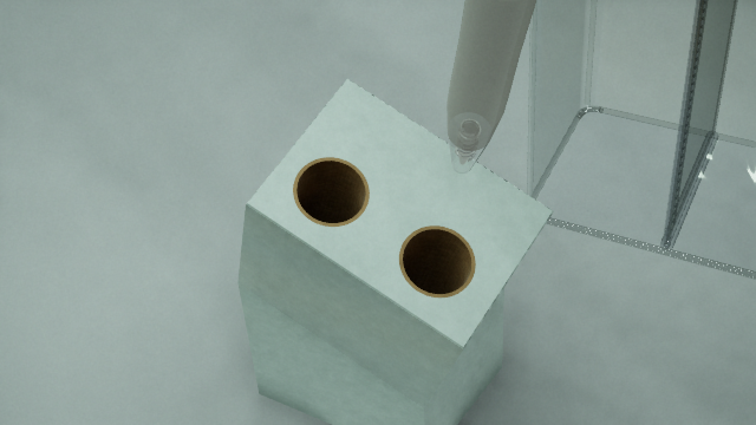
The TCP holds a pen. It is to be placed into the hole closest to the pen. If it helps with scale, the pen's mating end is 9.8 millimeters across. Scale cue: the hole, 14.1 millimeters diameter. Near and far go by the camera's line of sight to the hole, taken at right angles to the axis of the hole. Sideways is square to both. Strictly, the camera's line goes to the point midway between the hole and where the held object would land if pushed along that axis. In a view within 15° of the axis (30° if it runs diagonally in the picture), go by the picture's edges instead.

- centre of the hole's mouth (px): [437, 261]
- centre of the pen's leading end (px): [461, 166]
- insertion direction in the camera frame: [-0.14, 0.41, 0.90]
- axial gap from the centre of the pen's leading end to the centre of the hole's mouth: 29 mm
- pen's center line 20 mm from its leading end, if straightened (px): [486, 113]
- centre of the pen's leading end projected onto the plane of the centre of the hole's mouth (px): [432, 229]
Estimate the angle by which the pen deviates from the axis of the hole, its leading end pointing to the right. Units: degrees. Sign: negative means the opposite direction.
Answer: 6
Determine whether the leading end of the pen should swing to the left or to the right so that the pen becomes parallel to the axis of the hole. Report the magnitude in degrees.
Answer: 6° left
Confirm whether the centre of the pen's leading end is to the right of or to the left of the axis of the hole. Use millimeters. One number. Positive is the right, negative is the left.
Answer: -4
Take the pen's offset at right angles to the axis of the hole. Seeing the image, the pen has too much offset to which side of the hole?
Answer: The left
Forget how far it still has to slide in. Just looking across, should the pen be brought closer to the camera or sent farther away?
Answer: closer
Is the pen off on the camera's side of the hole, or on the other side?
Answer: the other side
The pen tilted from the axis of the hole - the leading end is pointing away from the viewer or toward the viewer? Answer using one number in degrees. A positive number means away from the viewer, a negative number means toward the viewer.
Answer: -1
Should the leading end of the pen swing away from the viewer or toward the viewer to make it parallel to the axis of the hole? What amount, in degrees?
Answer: 1° away
